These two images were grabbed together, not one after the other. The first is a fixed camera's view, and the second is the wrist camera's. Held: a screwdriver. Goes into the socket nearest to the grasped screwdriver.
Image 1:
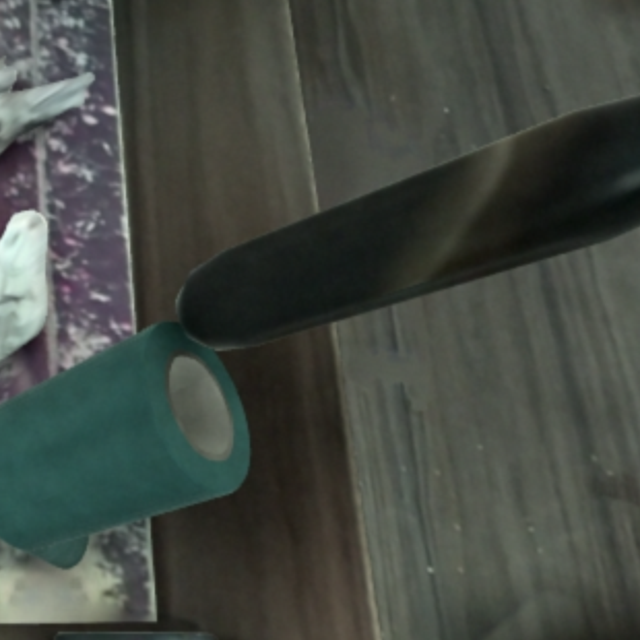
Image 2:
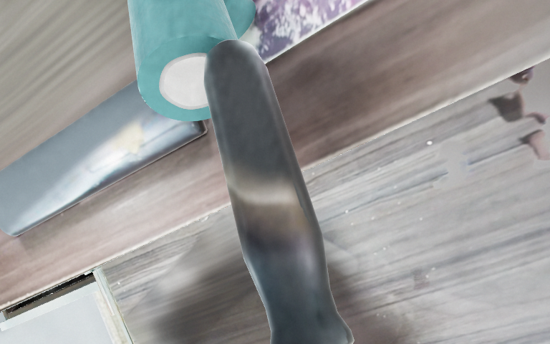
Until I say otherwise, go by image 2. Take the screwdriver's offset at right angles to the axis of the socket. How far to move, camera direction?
11.7 mm away from the camera.

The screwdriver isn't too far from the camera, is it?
No, it isn't.

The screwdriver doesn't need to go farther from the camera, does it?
Yes, it does.

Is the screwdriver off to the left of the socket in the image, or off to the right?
It's off to the right.

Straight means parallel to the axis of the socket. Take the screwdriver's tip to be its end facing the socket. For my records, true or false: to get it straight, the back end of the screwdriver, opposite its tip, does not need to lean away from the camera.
True

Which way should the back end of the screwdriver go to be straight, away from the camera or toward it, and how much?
Toward the camera, 8 degrees.
